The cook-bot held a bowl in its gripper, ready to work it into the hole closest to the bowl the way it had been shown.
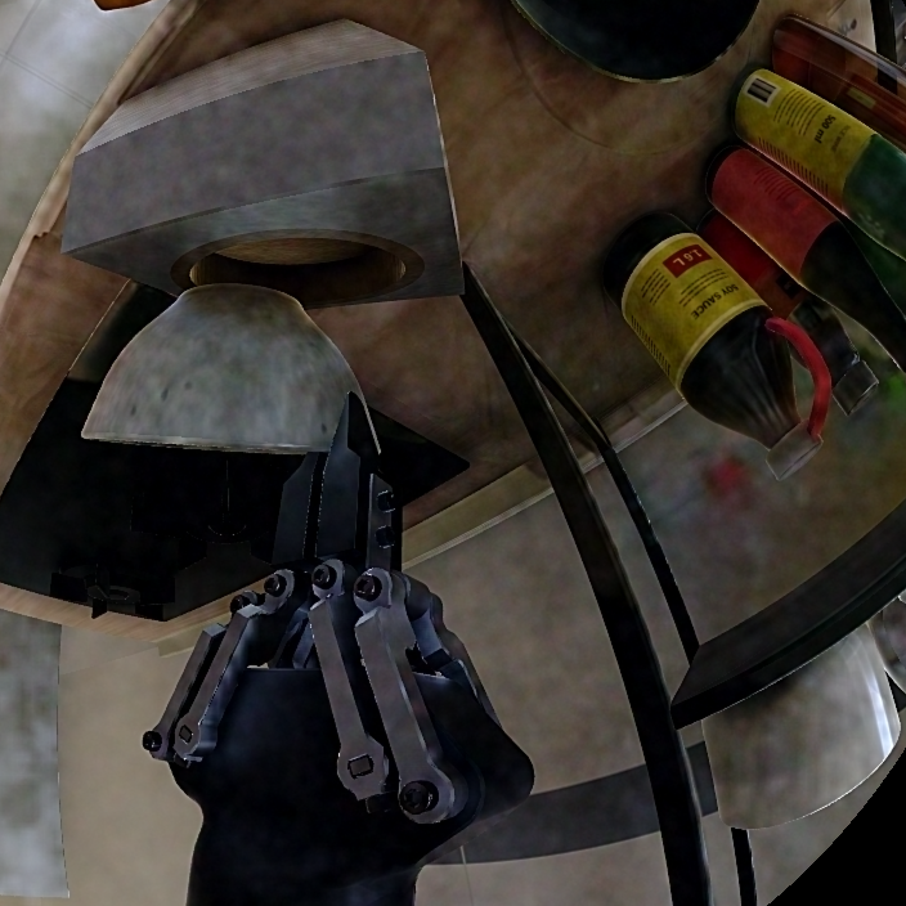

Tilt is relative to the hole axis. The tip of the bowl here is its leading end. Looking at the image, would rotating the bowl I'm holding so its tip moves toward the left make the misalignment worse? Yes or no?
No
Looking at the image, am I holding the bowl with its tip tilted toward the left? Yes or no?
No
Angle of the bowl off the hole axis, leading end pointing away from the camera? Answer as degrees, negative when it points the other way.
+5
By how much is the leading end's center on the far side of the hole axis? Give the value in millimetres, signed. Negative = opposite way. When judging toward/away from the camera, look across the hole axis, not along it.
-2.0
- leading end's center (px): (240, 305)
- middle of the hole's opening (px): (297, 277)
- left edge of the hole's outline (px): (191, 279)
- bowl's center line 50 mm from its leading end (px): (231, 431)
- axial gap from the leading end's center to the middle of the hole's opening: 12.1 mm
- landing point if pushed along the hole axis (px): (240, 276)
